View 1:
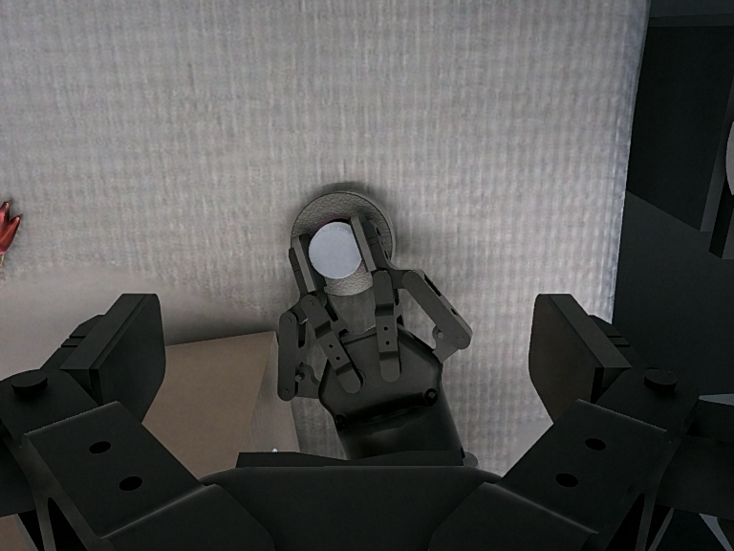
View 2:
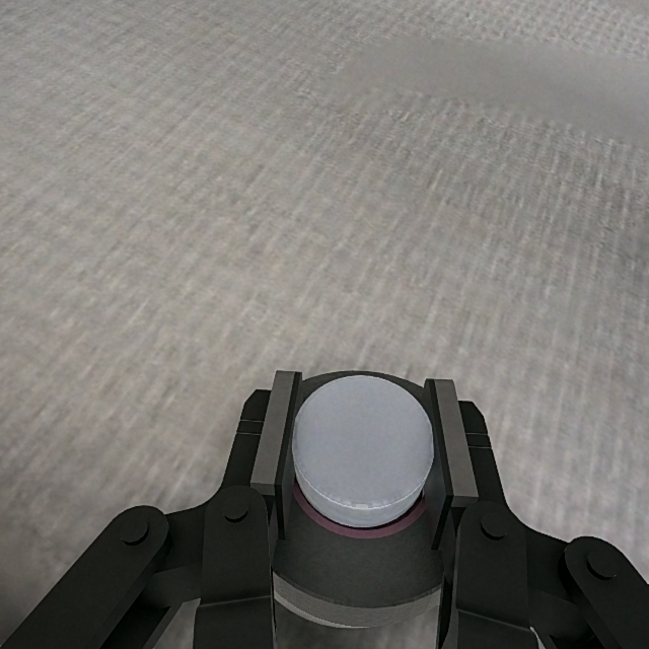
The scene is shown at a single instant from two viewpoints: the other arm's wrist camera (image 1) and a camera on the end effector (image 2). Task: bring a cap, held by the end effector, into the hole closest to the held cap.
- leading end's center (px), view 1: (339, 246)
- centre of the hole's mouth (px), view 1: (340, 245)
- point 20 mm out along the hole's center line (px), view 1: (333, 248)
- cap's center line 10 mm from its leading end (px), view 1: (336, 251)
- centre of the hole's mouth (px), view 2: (361, 465)
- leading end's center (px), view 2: (359, 461)
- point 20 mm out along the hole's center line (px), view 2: (365, 421)
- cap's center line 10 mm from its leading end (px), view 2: (361, 446)
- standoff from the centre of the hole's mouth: 3.0 mm
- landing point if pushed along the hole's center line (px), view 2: (359, 467)
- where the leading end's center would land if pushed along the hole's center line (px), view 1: (340, 246)

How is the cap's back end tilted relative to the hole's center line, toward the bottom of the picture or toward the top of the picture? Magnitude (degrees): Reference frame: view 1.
10° down

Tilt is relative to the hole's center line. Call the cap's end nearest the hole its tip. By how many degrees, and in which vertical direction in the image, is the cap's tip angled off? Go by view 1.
10° up

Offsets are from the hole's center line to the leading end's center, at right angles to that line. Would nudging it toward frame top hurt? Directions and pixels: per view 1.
No

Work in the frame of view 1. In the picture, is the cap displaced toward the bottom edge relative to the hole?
Yes

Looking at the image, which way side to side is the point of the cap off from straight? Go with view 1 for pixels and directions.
Left

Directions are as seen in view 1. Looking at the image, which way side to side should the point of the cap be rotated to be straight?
Right
